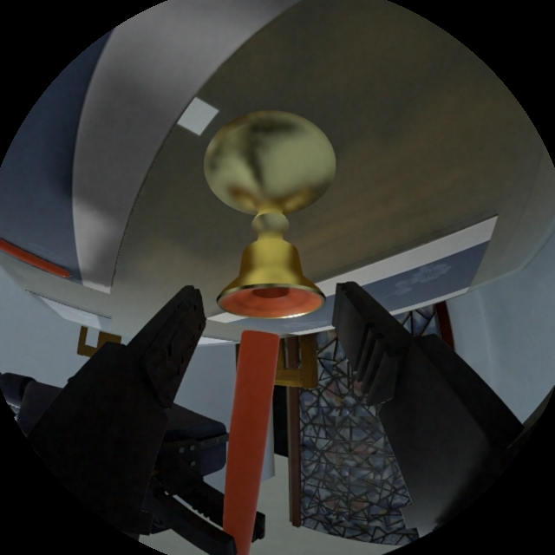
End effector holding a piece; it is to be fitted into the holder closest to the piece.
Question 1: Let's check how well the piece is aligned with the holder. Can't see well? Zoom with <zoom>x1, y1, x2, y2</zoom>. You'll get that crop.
<zoom>120, 250, 330, 460</zoom>
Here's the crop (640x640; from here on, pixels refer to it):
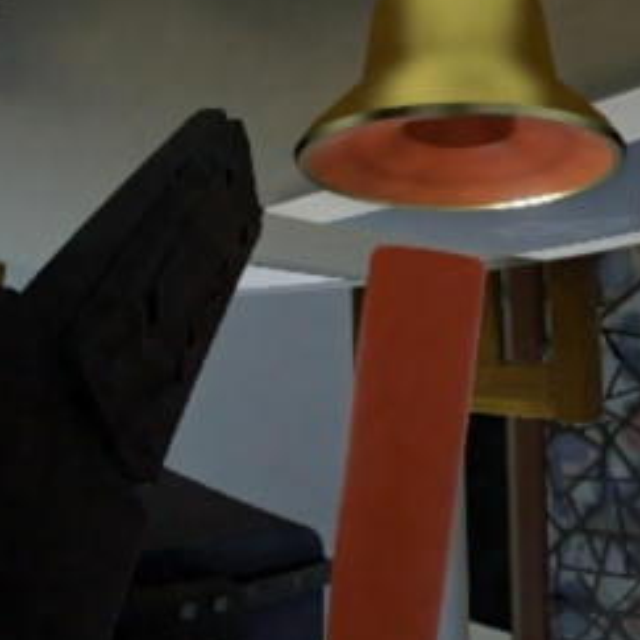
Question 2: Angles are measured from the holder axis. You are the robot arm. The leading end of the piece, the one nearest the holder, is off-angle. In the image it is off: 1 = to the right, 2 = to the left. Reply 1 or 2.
1
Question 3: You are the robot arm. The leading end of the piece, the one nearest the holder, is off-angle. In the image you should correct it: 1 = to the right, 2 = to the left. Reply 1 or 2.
2
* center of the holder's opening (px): (460, 173)
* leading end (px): (429, 253)
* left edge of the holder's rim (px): (316, 173)
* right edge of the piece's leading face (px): (487, 261)
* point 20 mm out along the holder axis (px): (464, 366)
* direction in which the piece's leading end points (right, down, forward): [0.12, -0.93, 0.35]
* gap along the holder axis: 8.7 mm
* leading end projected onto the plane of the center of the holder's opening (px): (429, 169)
